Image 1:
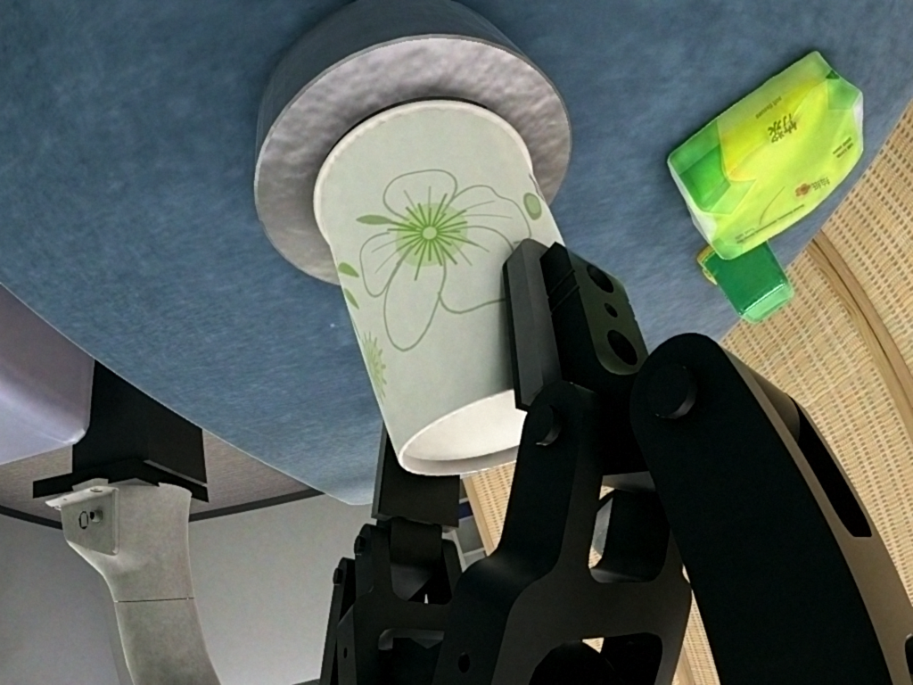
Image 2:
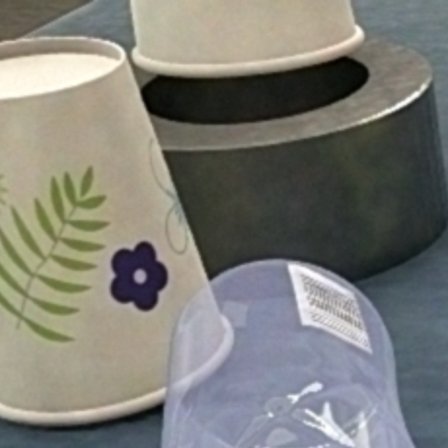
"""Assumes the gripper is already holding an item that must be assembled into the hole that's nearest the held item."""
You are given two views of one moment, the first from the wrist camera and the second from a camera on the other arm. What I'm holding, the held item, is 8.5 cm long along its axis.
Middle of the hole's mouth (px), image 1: [422, 189]
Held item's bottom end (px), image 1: [425, 199]
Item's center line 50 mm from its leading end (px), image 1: [466, 315]
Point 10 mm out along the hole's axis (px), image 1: [430, 207]
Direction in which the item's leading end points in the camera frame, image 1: [-0.27, -0.82, 0.51]
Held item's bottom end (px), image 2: [246, 52]
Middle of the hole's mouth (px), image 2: [250, 85]
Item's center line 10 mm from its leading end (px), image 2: [240, 19]
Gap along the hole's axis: 9.4 mm
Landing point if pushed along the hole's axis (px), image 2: [252, 81]
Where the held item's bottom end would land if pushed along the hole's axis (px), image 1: [418, 182]

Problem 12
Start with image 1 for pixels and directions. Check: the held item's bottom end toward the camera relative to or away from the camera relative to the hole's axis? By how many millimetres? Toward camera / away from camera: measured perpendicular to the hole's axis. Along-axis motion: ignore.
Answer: Toward, 4.0 mm

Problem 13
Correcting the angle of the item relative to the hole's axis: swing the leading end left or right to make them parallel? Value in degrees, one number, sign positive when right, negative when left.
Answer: -1

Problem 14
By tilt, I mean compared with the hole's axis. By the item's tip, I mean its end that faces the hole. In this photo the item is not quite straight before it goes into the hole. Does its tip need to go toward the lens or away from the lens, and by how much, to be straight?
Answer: Toward the lens, 4°

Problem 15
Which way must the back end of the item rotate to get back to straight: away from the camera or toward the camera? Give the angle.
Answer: Away from the camera, 4°

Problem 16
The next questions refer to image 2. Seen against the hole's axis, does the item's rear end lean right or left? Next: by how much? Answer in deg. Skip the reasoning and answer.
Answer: Right, 1 deg
